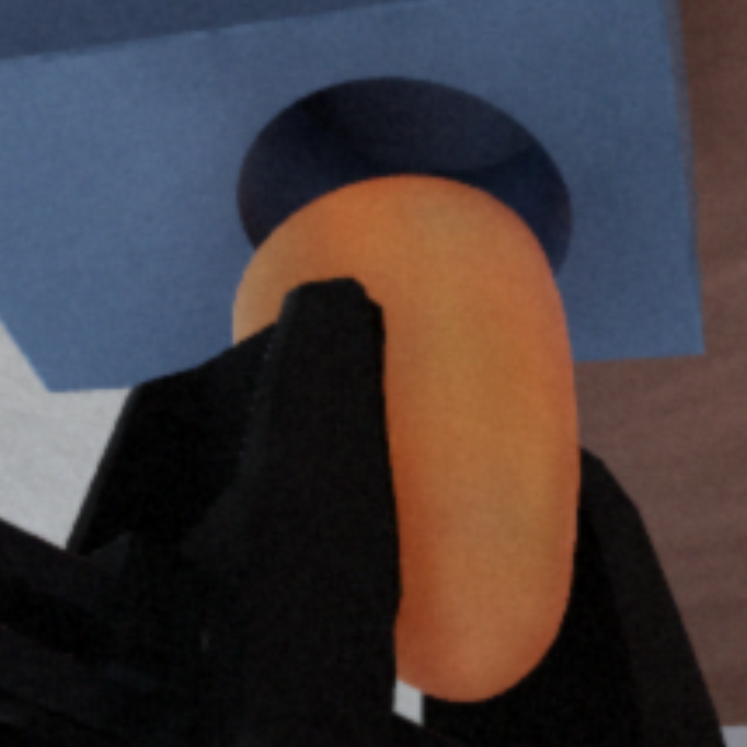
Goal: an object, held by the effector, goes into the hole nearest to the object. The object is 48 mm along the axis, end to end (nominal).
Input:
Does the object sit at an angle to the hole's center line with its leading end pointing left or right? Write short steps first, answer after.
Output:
Leading end at [393, 305]
30 mm back along its center line: [439, 518]
If it were straight, that would be at [355, 540]
The difference has a component of 79.2 px right
At about 10.67 px/mm, that's 79.2 / 10.67 = 7.4 mm
Its rear end leans asin(7.4 / 30) = 14° that way, so its leading end points left
So: left
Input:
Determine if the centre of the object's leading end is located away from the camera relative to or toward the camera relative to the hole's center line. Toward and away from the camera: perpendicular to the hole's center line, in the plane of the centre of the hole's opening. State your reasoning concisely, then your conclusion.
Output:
Leading end at [393, 305], hole at [403, 215]
Gap along the axis ≈ 9.3 mm
Pushed straight in, it lands at [402, 244]
Its miss has a component of 29.6 px away from the camera
Scale that way ≈ 6.17 px/mm
Offset = 29.6 / 6.17 = 4.8 mm
So: away
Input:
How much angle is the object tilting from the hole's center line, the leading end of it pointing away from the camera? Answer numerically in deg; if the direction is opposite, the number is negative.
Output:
8
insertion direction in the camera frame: [0.14, -0.74, 0.66]
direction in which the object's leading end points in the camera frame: [-0.12, -0.65, 0.75]
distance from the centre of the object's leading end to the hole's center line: 4.8 mm
